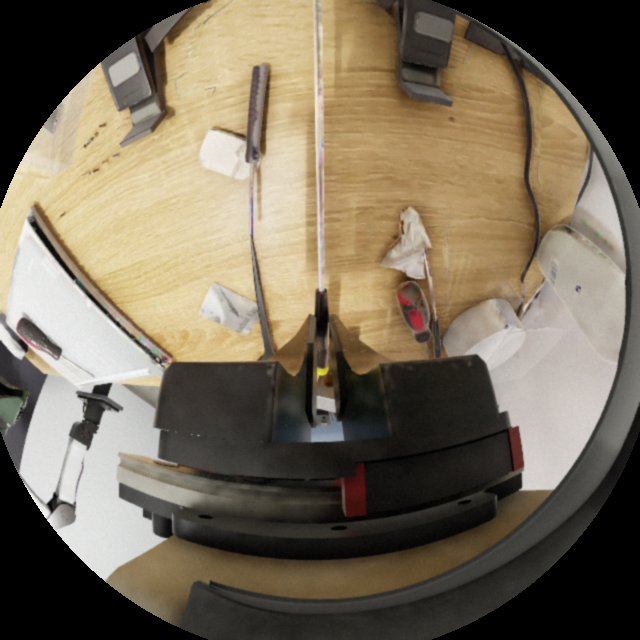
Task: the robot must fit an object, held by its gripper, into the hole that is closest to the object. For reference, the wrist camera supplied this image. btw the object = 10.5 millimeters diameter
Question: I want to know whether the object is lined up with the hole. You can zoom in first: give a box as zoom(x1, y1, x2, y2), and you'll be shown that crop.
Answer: zoom(270, 310, 370, 410)
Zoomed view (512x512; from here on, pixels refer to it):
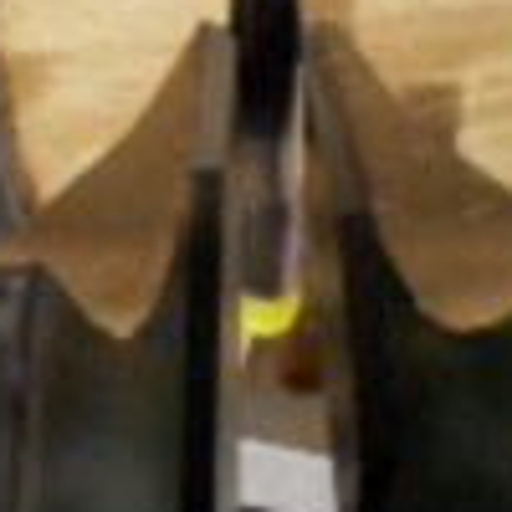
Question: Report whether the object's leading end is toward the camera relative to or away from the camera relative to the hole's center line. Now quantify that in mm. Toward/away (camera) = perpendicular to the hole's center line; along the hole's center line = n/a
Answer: away, 6 mm
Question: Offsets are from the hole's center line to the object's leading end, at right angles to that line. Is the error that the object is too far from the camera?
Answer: Yes
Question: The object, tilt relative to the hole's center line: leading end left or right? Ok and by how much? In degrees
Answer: left, 1.0°
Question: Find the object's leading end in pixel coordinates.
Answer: (266, 311)
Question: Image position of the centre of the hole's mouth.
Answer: (305, 361)
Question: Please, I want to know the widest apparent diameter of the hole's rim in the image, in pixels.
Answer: 71 px
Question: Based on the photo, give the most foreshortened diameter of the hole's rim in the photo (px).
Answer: 63 px
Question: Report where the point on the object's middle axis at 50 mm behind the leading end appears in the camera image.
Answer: (265, 116)
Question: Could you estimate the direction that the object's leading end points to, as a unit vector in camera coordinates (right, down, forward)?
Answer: [0.01, 0.67, 0.74]
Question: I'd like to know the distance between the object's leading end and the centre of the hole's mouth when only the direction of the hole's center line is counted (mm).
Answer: 6 mm
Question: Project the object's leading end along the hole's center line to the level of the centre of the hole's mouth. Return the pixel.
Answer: (267, 330)
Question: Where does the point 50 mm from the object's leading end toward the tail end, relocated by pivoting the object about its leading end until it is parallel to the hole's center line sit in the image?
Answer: (258, 118)
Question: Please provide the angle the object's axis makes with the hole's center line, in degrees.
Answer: 1.1°
